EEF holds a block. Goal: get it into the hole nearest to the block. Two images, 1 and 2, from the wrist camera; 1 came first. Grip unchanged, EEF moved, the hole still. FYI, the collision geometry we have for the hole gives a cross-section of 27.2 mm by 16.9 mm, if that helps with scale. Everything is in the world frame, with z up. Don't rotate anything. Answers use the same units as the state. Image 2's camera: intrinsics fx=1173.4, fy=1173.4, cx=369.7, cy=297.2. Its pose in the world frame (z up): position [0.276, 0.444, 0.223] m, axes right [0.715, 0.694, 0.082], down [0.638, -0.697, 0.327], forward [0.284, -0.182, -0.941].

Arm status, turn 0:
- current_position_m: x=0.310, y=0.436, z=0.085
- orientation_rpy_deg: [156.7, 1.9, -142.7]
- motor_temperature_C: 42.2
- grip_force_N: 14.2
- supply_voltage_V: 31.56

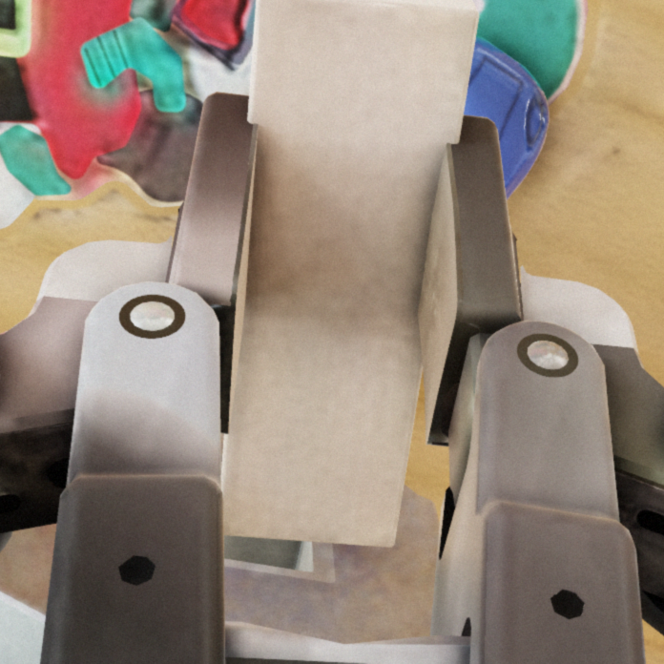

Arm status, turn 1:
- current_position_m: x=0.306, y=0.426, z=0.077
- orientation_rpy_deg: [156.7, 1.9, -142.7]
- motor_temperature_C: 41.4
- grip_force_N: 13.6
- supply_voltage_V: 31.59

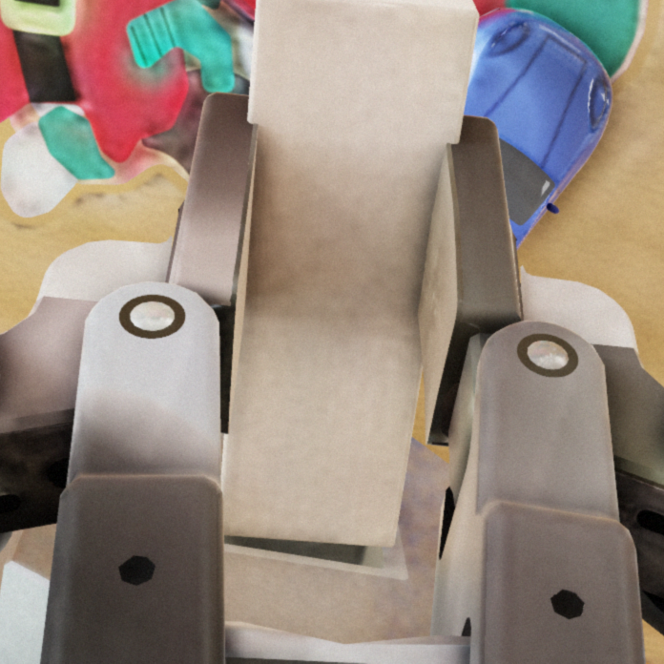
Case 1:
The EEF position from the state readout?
x=0.306, y=0.426, z=0.077

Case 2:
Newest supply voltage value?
31.59 V

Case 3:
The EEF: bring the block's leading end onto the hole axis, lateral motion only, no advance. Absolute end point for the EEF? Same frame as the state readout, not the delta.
x=0.304, y=0.425, z=0.077

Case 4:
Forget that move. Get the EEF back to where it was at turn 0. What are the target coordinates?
x=0.310, y=0.436, z=0.085

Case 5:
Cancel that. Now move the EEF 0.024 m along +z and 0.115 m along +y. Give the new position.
x=0.306, y=0.541, z=0.101
